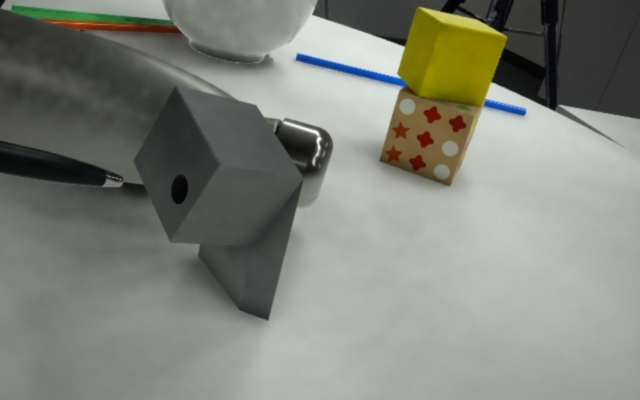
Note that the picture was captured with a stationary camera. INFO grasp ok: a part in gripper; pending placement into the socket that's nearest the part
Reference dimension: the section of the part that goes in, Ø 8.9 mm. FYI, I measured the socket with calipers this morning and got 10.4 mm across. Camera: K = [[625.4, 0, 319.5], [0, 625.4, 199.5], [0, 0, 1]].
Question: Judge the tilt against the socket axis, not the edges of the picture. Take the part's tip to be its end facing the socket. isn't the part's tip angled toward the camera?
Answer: no
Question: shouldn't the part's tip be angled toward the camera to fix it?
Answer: yes
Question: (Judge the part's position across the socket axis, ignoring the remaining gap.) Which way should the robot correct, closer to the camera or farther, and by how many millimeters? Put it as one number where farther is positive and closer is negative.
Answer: +1.7 mm
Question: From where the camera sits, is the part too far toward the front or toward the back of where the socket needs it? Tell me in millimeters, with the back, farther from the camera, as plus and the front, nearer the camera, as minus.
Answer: -1.7 mm
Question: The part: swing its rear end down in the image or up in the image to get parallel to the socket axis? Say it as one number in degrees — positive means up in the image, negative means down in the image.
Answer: -5
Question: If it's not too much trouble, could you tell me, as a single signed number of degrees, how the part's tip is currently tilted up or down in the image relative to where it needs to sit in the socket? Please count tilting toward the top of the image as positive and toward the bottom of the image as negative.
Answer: -5°
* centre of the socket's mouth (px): [179, 189]
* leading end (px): [121, 181]
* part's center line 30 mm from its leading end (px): [27, 162]
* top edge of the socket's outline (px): [181, 174]
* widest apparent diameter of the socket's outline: 30 px
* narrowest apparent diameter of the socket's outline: 16 px
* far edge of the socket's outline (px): [171, 188]
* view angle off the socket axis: 57 degrees
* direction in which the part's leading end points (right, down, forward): [0.67, 0.16, 0.73]
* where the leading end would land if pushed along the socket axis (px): [182, 188]
